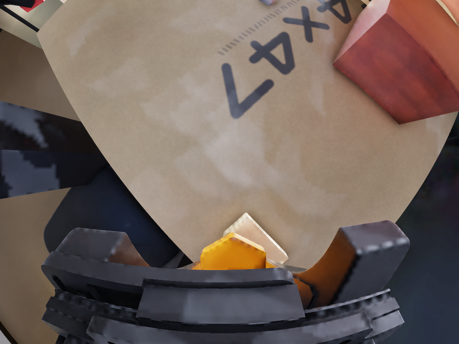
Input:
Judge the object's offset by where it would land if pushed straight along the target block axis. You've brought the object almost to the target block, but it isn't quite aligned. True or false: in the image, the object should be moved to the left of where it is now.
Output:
False
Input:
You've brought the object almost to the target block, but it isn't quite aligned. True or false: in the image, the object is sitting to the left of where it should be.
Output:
True
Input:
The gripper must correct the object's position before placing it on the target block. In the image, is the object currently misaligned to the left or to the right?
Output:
To the left
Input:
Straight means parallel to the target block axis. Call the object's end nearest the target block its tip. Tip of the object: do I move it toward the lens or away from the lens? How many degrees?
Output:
Toward the lens, 5.4°
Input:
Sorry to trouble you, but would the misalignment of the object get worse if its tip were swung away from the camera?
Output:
Yes
